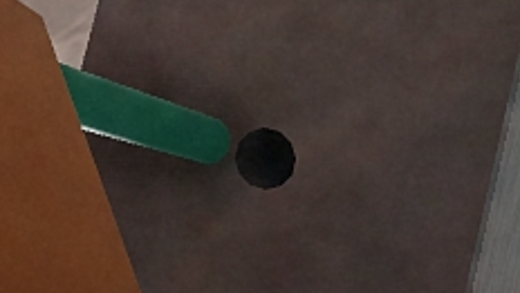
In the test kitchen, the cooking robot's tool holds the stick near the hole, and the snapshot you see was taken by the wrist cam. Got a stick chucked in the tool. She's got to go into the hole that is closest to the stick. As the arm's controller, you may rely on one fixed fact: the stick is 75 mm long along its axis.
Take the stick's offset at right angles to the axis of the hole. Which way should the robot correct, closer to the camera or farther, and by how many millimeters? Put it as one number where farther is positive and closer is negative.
-5.9 mm
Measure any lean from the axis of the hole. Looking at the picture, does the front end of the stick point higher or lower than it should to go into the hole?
lower
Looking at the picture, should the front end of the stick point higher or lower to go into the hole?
higher
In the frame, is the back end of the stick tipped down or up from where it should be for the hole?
up
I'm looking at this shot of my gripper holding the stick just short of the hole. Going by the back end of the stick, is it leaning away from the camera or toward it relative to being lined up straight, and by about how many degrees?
Away from the camera, 5°
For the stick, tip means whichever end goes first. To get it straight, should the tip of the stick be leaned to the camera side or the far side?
Lean it 5° to the far side.
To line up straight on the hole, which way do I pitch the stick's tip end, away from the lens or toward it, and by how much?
Away from the lens, 5°
